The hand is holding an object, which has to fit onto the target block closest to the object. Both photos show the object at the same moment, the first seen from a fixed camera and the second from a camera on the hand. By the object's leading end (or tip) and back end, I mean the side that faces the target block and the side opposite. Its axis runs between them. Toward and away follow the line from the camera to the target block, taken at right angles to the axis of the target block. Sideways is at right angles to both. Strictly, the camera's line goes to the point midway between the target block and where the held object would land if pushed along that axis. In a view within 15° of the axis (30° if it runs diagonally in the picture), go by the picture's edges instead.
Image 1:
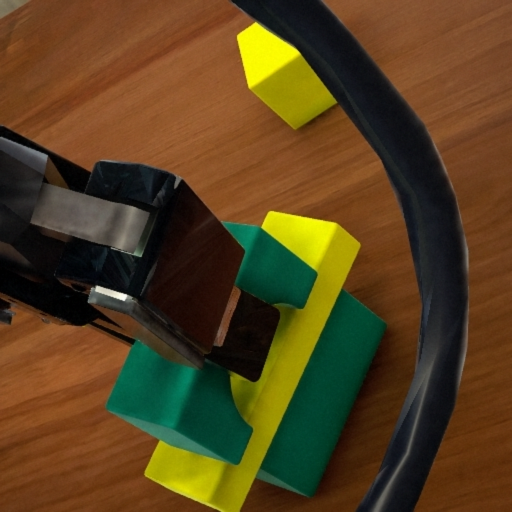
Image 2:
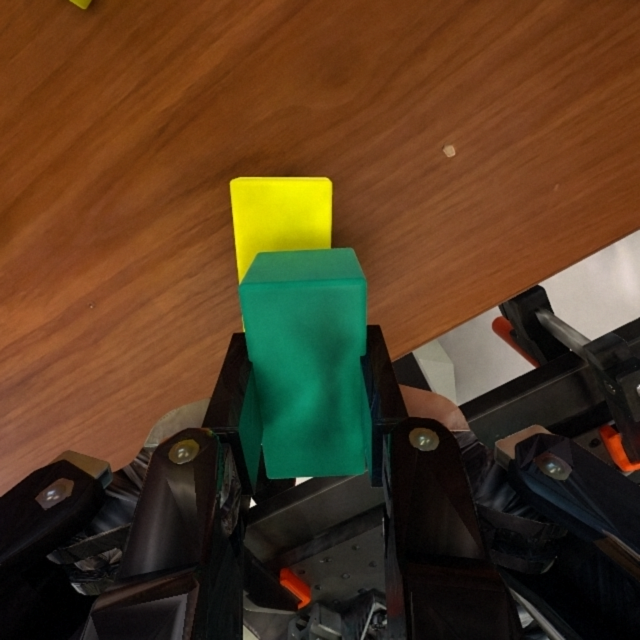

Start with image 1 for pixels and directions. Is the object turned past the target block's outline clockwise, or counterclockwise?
counterclockwise
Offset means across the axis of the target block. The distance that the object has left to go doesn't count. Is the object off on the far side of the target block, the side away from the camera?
No
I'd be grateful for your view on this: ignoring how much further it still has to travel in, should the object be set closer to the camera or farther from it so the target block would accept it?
farther
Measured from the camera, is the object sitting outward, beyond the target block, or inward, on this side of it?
Inward
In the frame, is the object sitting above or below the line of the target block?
Below
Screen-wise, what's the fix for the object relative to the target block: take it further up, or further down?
Take it further up on the screen.
